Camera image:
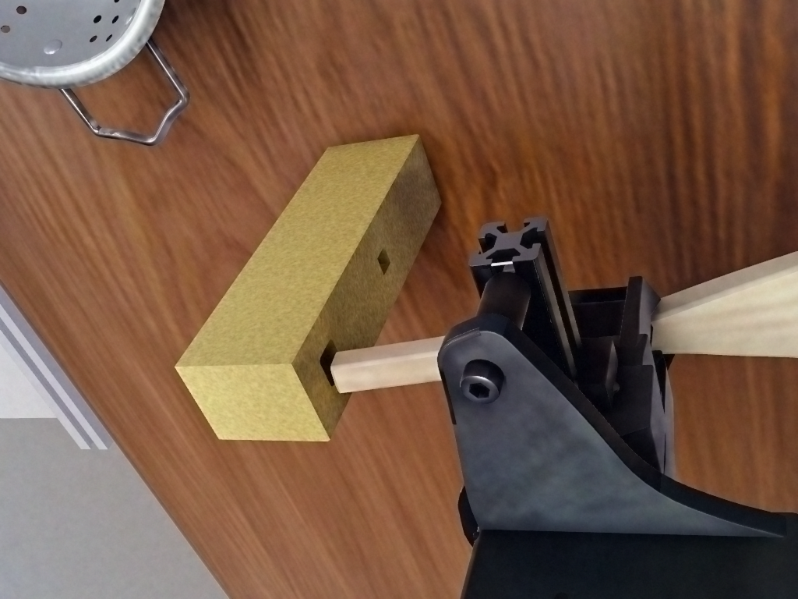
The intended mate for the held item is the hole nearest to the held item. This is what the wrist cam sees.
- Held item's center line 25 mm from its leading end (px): (443, 359)

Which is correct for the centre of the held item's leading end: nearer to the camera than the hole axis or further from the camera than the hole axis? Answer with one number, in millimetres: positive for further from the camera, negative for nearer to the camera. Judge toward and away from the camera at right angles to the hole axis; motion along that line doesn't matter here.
0.4

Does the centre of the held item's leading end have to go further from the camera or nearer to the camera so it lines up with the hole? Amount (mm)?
Nearer, 0.4 mm

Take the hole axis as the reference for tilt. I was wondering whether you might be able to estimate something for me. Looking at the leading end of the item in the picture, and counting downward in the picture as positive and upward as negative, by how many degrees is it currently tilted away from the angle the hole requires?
+5.6°

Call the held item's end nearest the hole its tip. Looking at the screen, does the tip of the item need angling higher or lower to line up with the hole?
Higher
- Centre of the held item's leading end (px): (335, 372)
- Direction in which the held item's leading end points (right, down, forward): [-0.94, 0.14, 0.30]

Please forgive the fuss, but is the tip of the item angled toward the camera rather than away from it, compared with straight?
Yes
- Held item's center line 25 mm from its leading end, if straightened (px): (440, 370)
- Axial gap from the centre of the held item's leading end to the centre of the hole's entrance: 0.8 mm
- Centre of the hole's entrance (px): (331, 362)
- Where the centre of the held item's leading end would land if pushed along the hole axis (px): (332, 372)
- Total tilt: 9.0°
